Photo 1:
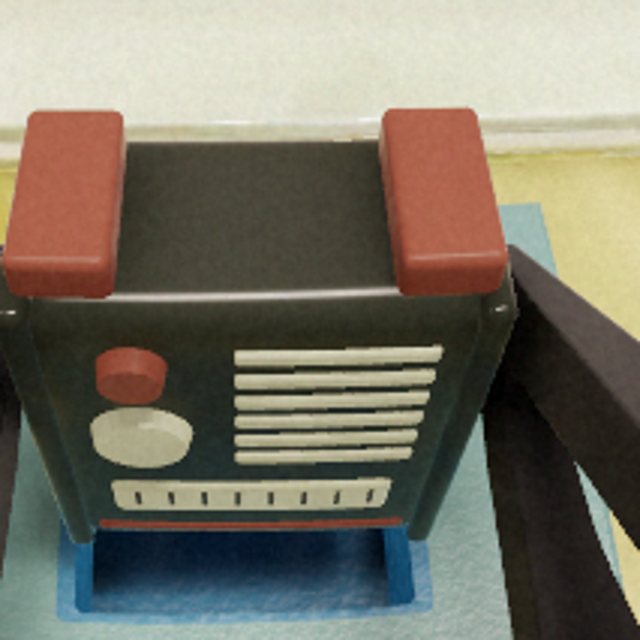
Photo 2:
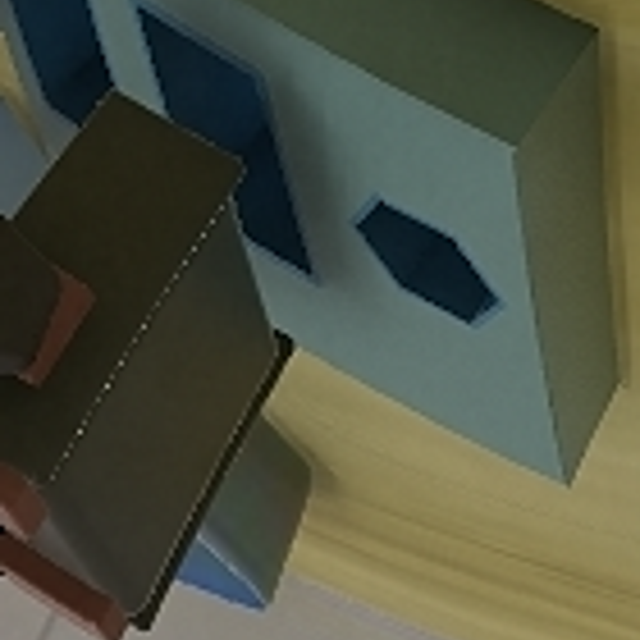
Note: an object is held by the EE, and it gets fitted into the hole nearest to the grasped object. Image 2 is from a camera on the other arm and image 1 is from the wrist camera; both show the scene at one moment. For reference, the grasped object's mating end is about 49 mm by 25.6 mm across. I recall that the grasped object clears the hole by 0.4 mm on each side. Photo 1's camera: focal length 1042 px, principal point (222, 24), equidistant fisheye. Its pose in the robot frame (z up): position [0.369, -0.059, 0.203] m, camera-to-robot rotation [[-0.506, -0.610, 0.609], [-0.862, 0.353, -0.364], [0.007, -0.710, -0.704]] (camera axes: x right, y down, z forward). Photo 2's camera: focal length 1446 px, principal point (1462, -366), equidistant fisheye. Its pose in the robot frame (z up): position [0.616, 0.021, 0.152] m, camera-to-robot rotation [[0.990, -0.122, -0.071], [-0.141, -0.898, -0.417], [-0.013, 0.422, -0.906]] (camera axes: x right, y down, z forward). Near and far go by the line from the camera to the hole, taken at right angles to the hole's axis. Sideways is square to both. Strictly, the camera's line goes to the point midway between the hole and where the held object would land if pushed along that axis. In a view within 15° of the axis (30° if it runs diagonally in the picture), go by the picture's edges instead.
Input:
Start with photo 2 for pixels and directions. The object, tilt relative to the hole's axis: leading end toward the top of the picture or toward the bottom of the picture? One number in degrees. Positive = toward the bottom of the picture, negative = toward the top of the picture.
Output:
-3
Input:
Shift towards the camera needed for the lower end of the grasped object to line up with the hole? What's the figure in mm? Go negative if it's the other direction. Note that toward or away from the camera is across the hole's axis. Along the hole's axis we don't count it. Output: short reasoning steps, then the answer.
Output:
Photo 2: leading end at (210, 220), hole at (225, 150)
Photo 1: leading end at (249, 470), hole at (243, 530)
Let g be the gap along the axis, d the offset away from photo 2's camera, and s the offset downward in photo 2
s ≈ 4.9 mm
In photo 2 it looks 10.1 mm out along the axis: 0.91 g + 0.4 d = 10.1
In photo 1 it looks 0.1 mm across the axis (right is positive): 0.89 d + 0.45 s = 0.1
Solving: g = 12.1 mm, d = -2.4 mm
Final answer: -2.4
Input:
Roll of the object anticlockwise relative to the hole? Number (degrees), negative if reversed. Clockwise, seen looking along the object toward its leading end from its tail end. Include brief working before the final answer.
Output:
Across its leading end, its midline runs from (149, 185) to (274, 255)
Matched to the hole, that would run from (150, 187) to (274, 253)
So it's rolled about 1° clockwise
Final answer: -1
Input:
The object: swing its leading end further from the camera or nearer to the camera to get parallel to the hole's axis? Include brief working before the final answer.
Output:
If it were straight, the object would be seen about 68° from end-on
It's seen about 66° from end-on
Its tail end leans 68 - 66 = 2° nearer to the camera, so its leading end points further from the camera
Final answer: Nearer
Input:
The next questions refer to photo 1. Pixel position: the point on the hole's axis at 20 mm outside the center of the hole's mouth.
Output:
(246, 486)
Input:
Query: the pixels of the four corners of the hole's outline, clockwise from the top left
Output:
(81, 451), (398, 445), (415, 604), (74, 613)
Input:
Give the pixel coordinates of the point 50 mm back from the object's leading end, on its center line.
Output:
(253, 267)
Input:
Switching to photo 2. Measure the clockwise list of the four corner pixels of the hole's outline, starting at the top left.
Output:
(135, 2), (259, 80), (315, 278), (198, 208)
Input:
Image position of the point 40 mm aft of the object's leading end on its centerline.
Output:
(84, 418)
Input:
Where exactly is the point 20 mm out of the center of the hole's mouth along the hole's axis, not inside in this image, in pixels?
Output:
(156, 236)
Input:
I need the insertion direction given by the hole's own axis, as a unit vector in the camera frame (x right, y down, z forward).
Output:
[0.01, -0.42, 0.91]
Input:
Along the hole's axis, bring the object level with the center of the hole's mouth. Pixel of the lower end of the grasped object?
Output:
(251, 168)
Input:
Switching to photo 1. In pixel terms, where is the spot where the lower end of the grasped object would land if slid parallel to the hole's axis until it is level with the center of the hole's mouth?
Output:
(246, 498)
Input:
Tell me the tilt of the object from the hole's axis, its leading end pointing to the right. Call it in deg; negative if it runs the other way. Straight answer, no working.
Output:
1
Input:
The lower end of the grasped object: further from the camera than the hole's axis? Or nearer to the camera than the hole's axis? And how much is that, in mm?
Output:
Further, 5.4 mm
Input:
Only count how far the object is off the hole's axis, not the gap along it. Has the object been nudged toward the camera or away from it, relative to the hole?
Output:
Away from it
